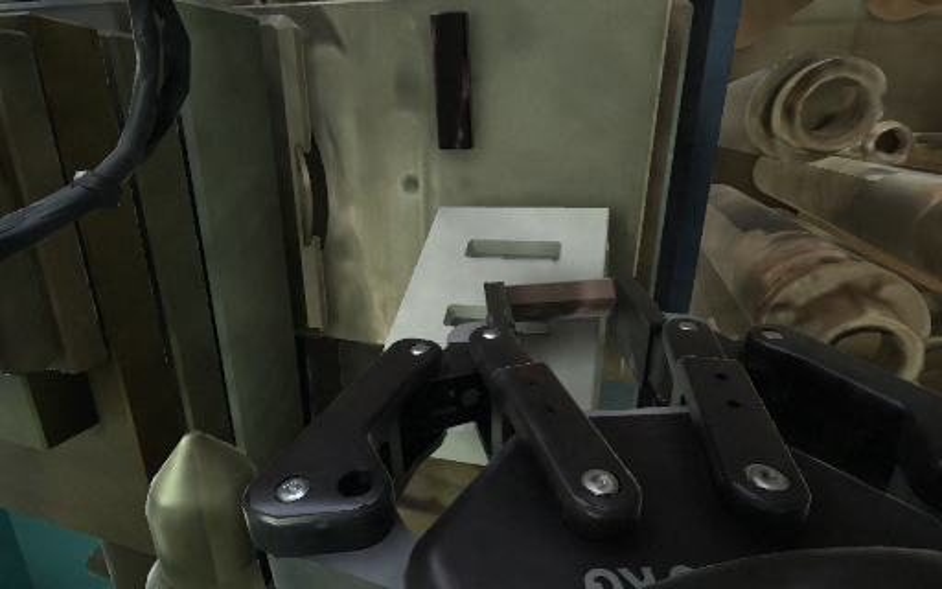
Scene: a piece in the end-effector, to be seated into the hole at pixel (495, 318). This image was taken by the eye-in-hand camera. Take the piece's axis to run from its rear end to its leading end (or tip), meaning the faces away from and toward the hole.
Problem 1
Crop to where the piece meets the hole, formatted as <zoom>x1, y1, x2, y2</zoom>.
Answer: <zoom>390, 130, 800, 540</zoom>
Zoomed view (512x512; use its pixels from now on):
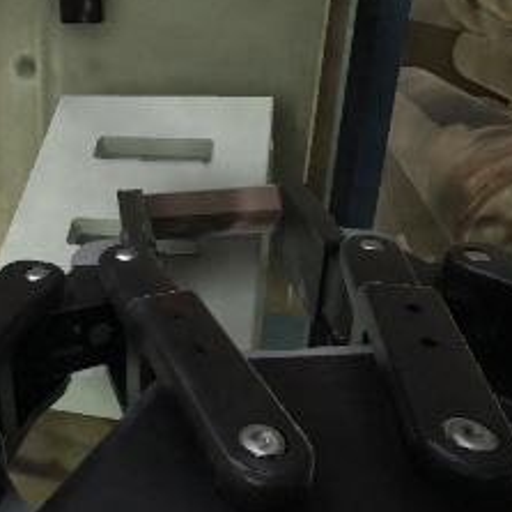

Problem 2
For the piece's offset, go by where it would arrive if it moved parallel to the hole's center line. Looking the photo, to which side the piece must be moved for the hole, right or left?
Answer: Left

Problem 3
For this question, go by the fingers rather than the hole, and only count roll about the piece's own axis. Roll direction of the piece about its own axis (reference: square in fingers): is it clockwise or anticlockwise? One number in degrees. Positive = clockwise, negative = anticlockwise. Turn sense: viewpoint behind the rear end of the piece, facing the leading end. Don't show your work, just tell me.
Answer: -2
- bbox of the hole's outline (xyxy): [64, 216, 201, 255]
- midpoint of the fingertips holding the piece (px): [206, 217]
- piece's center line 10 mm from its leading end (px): [211, 208]
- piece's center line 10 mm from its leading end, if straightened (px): [204, 200]
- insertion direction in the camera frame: [0.19, 0.64, 0.75]
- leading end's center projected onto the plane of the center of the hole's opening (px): [207, 234]

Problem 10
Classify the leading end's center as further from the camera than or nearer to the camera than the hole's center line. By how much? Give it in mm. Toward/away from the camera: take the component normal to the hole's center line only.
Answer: nearer, 4.1 mm

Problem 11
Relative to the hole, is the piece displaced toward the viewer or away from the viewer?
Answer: Toward the viewer
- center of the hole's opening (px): [132, 235]

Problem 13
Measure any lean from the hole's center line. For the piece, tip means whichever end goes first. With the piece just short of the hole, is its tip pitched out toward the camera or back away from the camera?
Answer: Back away from the camera

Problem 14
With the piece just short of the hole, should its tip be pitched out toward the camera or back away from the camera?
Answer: Out toward the camera

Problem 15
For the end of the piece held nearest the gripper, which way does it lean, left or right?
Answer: right
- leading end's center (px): [206, 223]
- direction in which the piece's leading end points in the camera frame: [0.03, 0.42, 0.91]

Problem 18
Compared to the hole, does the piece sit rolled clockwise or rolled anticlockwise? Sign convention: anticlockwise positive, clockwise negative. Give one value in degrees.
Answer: 15

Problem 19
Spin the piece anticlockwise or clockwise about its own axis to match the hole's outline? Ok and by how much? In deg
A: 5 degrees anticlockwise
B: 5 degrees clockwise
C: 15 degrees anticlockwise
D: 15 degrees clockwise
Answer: D
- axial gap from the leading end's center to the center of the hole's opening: 5.0 mm
